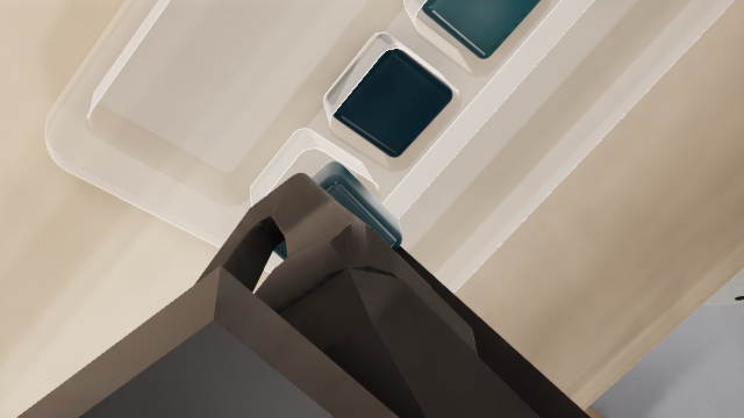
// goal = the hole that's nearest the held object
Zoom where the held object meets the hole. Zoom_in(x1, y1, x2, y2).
zoom_in(140, 10, 460, 330)
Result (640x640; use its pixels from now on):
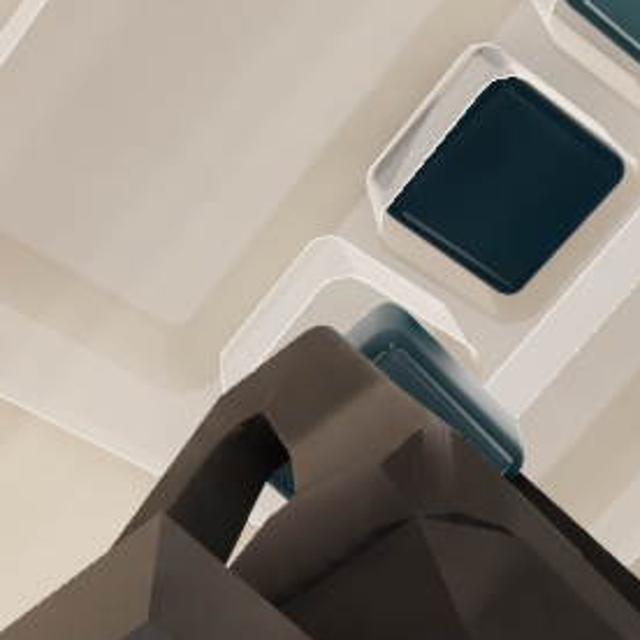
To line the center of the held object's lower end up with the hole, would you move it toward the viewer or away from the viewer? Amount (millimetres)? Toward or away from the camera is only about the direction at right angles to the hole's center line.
7 mm away
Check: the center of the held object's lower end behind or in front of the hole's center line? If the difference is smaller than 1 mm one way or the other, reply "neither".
In front
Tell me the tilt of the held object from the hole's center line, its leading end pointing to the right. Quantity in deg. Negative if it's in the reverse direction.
8
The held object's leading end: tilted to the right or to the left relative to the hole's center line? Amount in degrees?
8° right
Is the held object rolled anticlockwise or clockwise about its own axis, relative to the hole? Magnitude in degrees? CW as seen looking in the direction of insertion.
9° clockwise
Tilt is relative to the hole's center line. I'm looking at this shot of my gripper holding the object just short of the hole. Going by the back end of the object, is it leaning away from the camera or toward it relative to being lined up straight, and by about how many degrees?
Toward the camera, 9°
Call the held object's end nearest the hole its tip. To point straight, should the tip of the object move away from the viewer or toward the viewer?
toward
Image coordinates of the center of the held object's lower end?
(383, 418)
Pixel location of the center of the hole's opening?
(353, 392)
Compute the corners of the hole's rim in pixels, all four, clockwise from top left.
(339, 266), (492, 361), (366, 506), (211, 423)
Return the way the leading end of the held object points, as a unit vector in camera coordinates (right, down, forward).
[-0.07, -0.45, 0.89]
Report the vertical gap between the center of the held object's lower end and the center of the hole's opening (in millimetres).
16
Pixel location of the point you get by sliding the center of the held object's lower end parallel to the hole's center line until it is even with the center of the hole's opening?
(353, 336)
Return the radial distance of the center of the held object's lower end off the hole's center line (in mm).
7
